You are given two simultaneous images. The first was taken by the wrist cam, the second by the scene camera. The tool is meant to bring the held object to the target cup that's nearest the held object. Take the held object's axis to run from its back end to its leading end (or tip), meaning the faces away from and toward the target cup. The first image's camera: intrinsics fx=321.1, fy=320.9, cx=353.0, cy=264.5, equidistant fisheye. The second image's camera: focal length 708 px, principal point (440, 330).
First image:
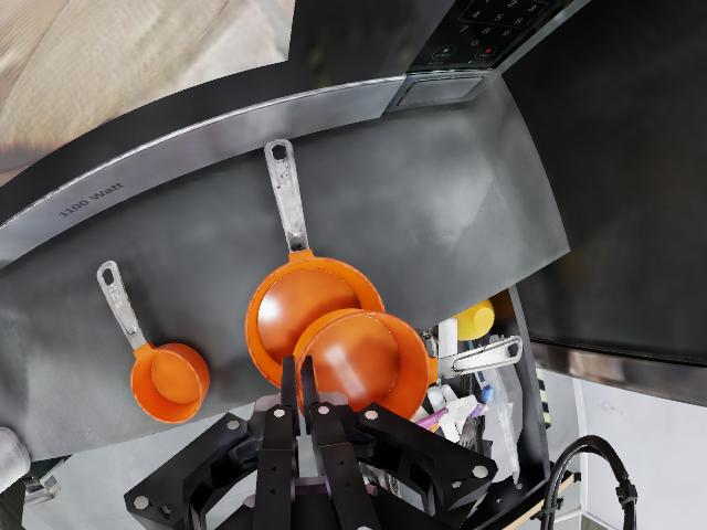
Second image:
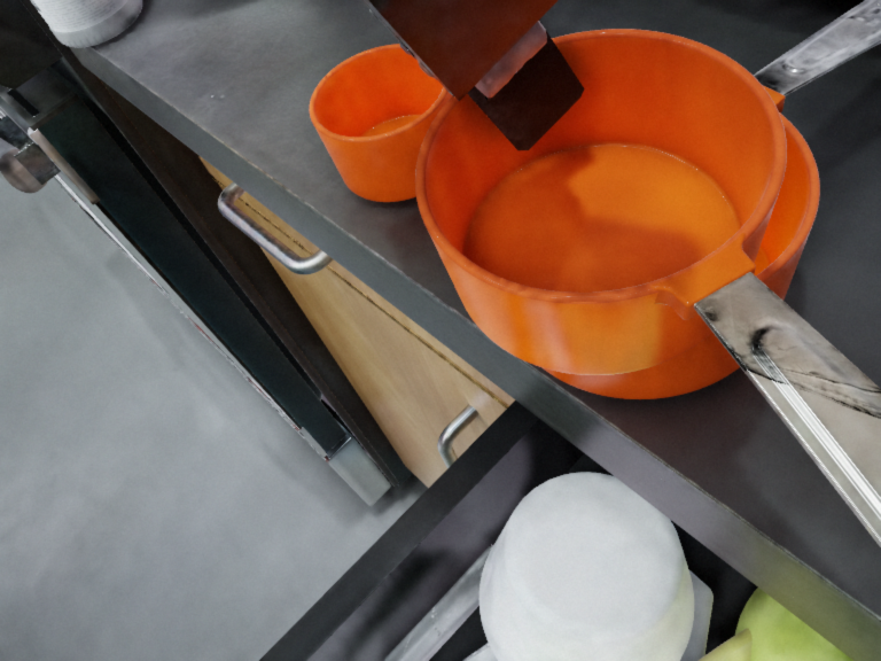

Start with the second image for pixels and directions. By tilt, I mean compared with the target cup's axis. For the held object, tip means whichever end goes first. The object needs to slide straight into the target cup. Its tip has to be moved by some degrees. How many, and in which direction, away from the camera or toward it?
3.5 degrees, toward the camera.

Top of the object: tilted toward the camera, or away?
Toward

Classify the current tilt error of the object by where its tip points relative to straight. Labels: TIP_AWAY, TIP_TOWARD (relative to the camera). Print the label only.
TIP_AWAY

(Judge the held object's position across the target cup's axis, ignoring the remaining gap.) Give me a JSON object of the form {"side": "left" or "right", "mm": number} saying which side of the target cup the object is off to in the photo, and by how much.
{"side": "left", "mm": 10.2}

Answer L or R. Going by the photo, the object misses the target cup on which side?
L

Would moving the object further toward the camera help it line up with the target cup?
No

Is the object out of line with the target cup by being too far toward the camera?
Yes
